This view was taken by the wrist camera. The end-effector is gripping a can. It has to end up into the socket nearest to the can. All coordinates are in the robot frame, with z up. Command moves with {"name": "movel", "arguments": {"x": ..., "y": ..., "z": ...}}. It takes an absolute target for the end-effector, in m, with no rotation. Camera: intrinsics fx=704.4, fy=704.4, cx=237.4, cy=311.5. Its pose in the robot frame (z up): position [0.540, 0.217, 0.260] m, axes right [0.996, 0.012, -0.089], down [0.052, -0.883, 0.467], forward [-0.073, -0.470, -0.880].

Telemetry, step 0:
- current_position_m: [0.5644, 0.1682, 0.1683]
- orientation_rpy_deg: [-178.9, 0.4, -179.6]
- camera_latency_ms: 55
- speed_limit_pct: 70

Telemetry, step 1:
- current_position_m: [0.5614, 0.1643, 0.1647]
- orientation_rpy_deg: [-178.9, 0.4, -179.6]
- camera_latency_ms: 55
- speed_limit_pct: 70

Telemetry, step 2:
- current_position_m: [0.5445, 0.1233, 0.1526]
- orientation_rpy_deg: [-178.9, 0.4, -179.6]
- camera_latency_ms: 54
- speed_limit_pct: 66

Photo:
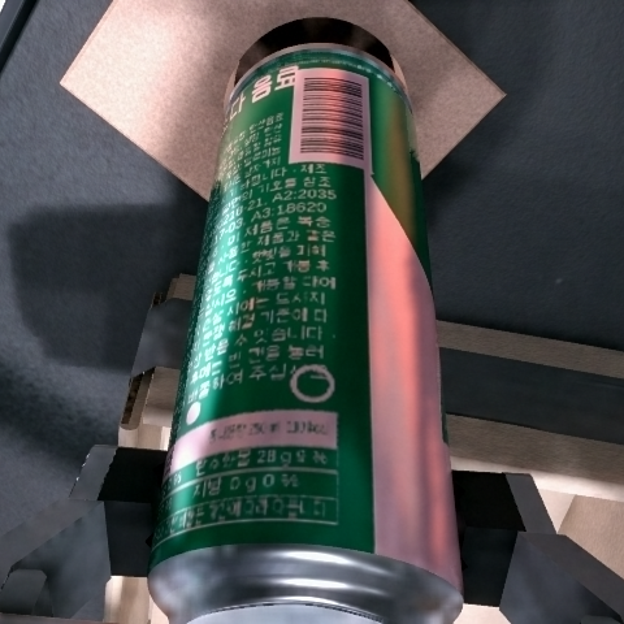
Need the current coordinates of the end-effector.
[0.5445, 0.1233, 0.1526]
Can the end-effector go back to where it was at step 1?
{"name": "movel", "arguments": {"x": 0.5614, "y": 0.1643, "z": 0.1647}}
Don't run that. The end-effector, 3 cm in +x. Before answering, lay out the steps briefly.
Now at [0.5445, 0.1233, 0.1526]
Move by [0.0300, 0.0000, 0.0000]
x: 0.5445 + 0.0300 = 0.5745
y: 0.1233 + 0.0000 = 0.1233
z: 0.1526 + 0.0000 = 0.1526
Final answer: {"name": "movel", "arguments": {"x": 0.5745, "y": 0.1233, "z": 0.1526}}
